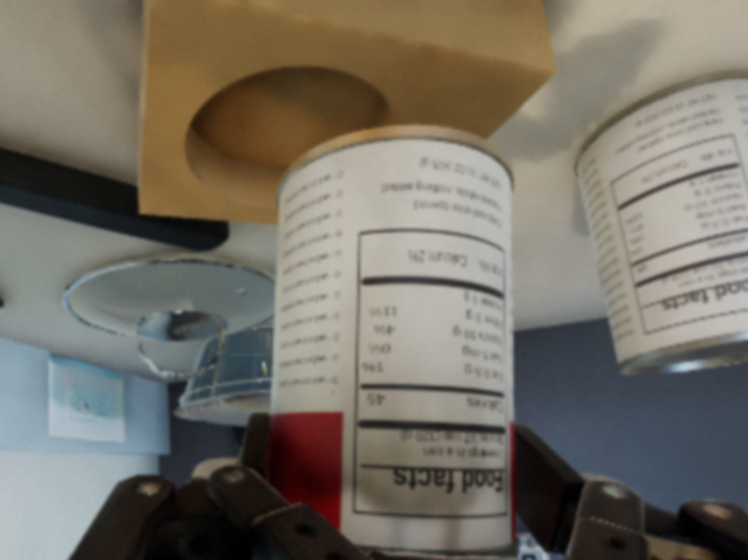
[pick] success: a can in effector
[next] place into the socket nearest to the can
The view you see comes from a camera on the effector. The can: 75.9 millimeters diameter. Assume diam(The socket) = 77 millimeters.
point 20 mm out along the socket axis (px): [294, 200]
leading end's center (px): [389, 197]
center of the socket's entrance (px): [289, 151]
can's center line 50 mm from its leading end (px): [387, 342]
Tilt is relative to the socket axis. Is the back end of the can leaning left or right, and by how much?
Left, 7.6°
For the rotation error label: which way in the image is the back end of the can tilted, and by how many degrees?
Left, 7.6°
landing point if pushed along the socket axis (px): [379, 121]
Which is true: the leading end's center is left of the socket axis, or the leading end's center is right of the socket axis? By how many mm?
right, 32.7 mm
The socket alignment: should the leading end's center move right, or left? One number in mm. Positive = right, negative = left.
-32.7
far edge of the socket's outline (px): [303, 205]
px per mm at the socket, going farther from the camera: 1.7
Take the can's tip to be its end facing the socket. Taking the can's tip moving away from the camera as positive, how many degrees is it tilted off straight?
-2.8°
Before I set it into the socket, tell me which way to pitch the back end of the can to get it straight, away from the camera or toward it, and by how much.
Toward the camera by 2.8°
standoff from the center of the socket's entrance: 28.9 mm
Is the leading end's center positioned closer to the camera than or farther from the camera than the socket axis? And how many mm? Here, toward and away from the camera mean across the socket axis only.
closer, 6.6 mm
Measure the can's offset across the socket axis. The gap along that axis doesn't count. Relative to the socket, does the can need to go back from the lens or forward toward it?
Back from the lens, 6.6 mm.
